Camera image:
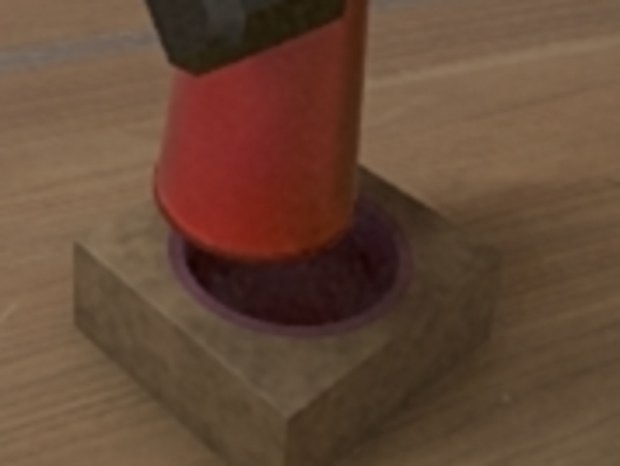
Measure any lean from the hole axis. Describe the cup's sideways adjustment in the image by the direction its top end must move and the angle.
Left, 2°
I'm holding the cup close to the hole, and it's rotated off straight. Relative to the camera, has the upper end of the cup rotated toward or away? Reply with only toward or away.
toward
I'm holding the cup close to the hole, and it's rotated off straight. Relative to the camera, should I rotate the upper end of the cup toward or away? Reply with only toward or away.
away
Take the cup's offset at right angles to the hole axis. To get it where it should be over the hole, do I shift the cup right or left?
right
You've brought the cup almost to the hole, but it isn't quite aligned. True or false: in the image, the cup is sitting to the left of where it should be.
True
